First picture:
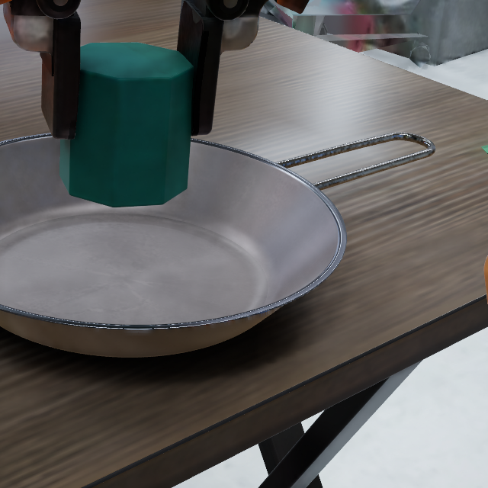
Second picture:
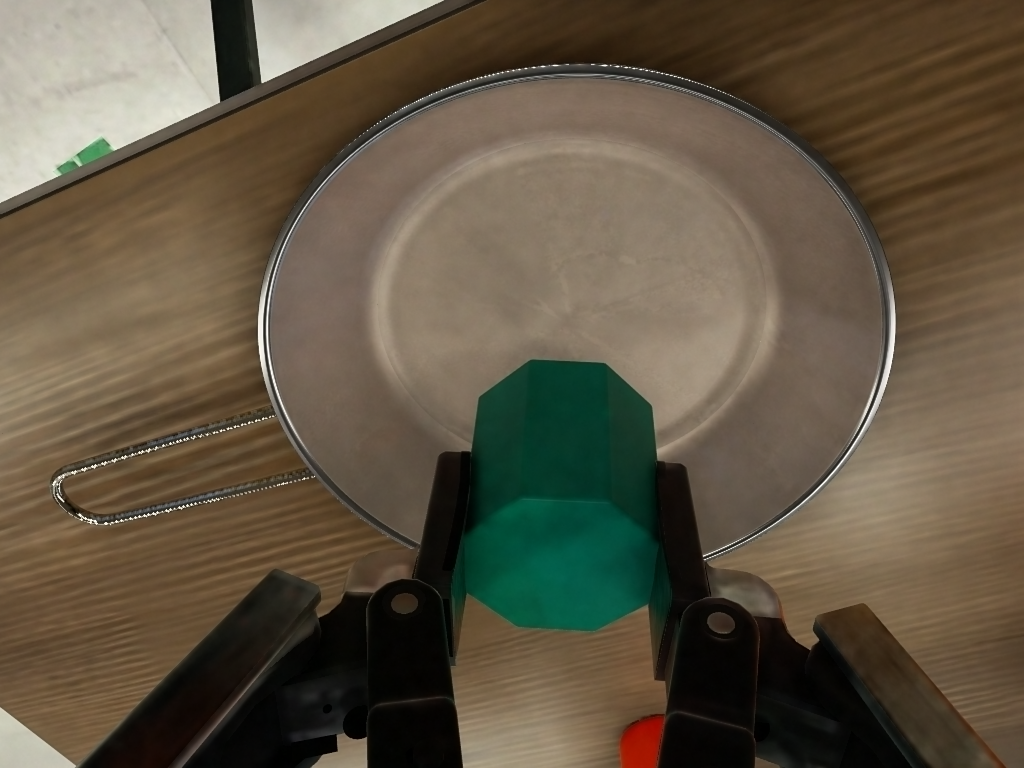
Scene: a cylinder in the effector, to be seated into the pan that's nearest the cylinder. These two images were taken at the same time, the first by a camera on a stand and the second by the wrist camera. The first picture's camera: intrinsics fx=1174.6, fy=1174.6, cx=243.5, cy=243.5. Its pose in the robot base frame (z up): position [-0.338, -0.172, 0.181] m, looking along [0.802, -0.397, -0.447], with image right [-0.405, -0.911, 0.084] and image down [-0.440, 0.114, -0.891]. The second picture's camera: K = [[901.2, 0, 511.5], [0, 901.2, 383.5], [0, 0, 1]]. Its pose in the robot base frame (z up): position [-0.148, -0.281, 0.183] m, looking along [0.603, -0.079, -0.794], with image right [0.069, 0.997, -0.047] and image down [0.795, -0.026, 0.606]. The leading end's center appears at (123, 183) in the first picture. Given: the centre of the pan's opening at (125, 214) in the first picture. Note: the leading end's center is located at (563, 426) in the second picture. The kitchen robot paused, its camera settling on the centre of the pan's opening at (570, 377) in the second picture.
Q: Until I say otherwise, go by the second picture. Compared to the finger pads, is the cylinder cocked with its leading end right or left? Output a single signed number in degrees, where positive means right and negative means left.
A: 0
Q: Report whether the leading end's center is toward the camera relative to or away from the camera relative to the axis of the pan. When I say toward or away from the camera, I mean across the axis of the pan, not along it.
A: Away
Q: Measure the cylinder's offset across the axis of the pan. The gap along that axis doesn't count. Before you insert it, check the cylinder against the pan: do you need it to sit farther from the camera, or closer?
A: Closer
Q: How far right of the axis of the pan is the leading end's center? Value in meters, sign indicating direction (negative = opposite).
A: -0.0016
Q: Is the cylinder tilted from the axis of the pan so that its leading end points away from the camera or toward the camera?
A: Toward
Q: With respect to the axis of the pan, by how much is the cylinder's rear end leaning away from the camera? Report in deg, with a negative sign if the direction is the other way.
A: 2
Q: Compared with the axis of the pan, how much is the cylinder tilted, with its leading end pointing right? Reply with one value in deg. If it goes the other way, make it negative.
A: 1
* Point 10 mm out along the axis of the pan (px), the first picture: (127, 184)
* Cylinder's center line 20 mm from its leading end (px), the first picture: (126, 122)
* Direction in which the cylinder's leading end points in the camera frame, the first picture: [-0.08, 0.90, 0.42]
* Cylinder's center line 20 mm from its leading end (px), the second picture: (561, 492)
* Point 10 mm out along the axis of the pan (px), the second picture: (570, 406)
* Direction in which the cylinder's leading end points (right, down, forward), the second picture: [0.06, -0.63, 0.78]
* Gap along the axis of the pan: 0.0063 m
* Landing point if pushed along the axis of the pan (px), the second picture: (563, 408)
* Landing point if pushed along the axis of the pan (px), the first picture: (122, 201)
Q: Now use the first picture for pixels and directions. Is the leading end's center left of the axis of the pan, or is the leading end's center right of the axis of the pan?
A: Left
